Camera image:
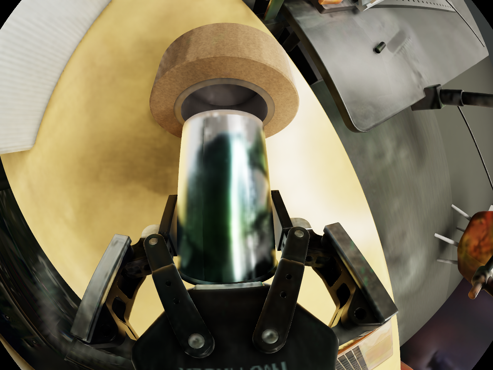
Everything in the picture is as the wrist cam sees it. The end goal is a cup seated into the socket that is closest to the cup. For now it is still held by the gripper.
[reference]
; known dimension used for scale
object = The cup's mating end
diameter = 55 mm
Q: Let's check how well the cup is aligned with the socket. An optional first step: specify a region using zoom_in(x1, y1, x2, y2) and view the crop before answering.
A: zoom_in(60, 0, 360, 300)
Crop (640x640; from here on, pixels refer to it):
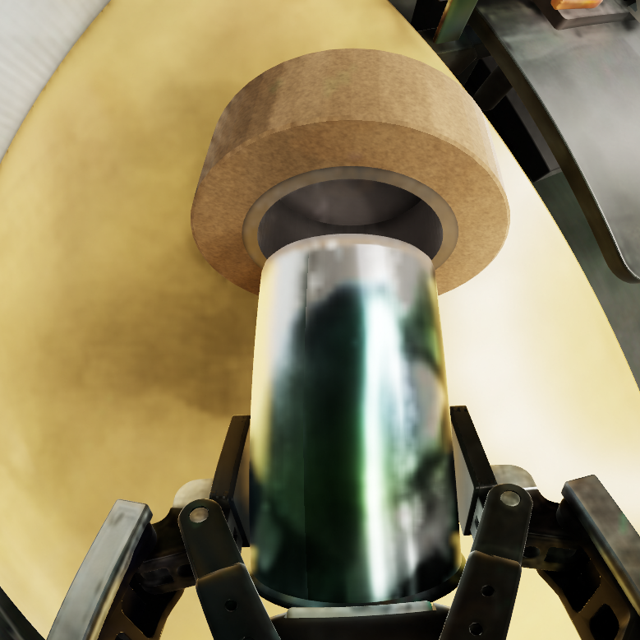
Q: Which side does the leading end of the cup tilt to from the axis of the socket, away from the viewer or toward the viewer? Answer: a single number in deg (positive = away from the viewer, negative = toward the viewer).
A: -14
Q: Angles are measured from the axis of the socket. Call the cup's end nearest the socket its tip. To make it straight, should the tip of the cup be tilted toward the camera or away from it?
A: The tip should be tilted 14° away from the camera.
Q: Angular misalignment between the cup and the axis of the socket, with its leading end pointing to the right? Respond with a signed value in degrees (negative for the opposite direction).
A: 0
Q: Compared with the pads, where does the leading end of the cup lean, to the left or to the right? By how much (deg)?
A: 1° right
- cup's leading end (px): (348, 261)
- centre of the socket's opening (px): (350, 242)
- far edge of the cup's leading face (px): (348, 284)
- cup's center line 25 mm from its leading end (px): (348, 343)
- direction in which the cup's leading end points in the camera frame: [-0.02, -1.00, 0.03]
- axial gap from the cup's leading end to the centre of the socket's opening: 7.2 mm
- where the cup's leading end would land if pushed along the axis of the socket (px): (348, 242)
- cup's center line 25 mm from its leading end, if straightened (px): (348, 337)
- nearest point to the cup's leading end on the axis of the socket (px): (349, 261)
